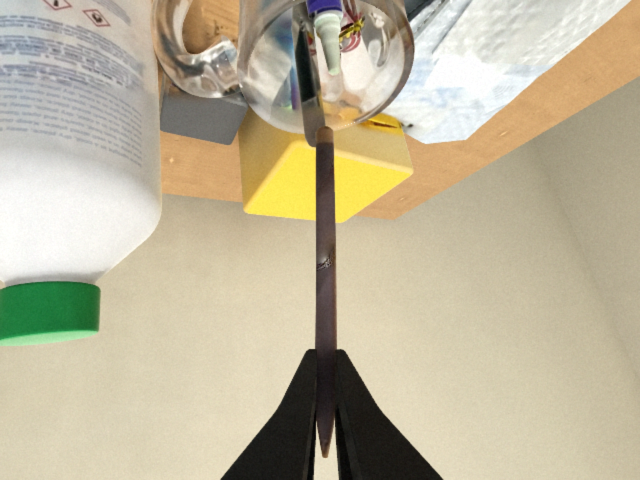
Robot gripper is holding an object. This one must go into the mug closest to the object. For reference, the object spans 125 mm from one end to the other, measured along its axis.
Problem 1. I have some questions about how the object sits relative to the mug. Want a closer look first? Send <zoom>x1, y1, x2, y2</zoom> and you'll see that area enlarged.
<zoom>200, 0, 470, 270</zoom>
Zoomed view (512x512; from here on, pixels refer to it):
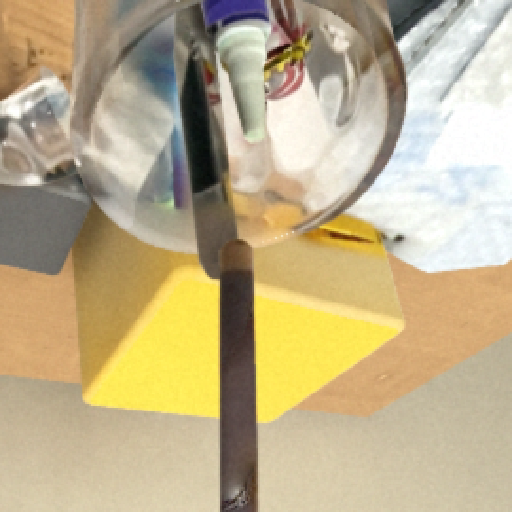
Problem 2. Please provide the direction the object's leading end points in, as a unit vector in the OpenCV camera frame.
[0.00, -0.94, 0.33]
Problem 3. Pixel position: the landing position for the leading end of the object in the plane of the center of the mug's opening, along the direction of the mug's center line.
(228, 201)
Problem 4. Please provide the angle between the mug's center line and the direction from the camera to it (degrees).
44°
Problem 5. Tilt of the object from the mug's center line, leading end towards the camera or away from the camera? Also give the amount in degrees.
Away, 1°
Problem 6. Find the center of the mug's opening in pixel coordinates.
(241, 151)
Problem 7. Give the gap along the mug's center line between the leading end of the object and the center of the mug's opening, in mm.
13.3 mm
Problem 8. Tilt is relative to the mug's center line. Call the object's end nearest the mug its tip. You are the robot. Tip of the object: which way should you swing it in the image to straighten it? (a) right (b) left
b
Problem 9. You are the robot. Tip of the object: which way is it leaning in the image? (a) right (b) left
a
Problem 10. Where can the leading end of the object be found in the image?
(236, 246)
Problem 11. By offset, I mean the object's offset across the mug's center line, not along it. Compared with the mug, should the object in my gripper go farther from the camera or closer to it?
It should go closer to the camera.
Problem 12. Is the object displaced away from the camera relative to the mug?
Yes
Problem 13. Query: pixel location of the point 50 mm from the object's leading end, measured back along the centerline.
(237, 445)
